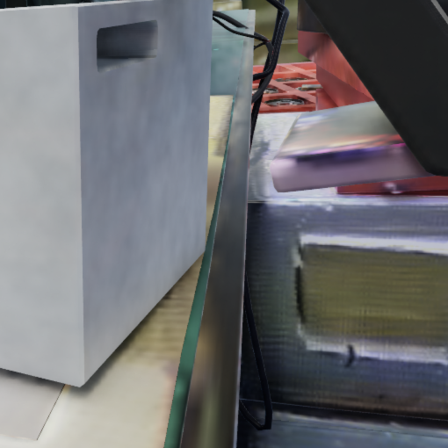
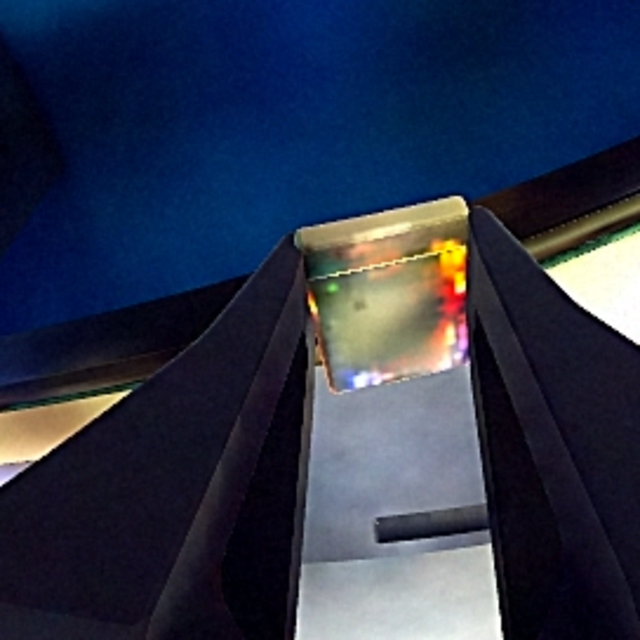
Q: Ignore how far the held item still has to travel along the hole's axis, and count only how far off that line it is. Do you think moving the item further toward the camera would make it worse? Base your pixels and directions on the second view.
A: No

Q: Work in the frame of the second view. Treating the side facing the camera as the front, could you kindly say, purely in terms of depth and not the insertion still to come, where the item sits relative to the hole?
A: Behind it

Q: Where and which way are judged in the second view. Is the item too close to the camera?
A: No.

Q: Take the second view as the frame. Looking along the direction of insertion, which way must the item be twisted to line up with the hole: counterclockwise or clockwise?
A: clockwise

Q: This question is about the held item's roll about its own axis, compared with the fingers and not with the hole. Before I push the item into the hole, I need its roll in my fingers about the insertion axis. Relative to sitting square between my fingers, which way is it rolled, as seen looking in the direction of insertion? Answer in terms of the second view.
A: Counterclockwise

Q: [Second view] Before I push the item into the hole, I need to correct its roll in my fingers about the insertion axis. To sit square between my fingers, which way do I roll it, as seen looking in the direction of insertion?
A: Clockwise

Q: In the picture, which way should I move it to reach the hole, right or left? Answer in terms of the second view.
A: right

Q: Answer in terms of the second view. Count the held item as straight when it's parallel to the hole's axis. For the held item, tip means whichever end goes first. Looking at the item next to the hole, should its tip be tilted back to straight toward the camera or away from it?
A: Its tip should be tilted back toward the camera.

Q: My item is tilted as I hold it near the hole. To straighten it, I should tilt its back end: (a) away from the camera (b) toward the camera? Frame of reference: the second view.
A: a
